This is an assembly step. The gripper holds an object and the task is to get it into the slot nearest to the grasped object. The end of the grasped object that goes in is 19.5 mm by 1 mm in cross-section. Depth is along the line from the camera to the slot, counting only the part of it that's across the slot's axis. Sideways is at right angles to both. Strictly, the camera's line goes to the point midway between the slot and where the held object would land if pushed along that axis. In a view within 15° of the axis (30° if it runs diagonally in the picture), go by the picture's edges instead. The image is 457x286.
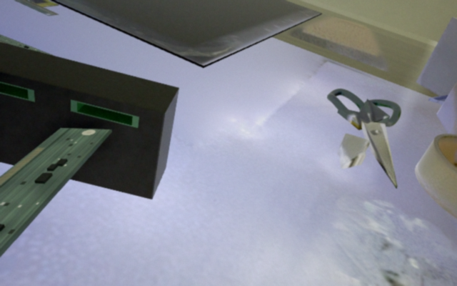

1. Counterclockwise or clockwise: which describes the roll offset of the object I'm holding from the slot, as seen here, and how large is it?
Counterclockwise, 13°.
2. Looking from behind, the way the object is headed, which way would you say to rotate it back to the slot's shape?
Clockwise.
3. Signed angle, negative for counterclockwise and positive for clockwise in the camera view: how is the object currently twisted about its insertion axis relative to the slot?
-13°
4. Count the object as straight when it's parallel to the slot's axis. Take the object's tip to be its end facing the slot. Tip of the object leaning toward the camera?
No
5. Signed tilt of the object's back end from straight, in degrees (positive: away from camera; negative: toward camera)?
-7°
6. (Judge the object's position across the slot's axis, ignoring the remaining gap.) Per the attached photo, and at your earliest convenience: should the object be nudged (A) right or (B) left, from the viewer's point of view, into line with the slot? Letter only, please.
A
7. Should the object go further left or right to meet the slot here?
right
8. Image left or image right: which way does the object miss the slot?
Image left
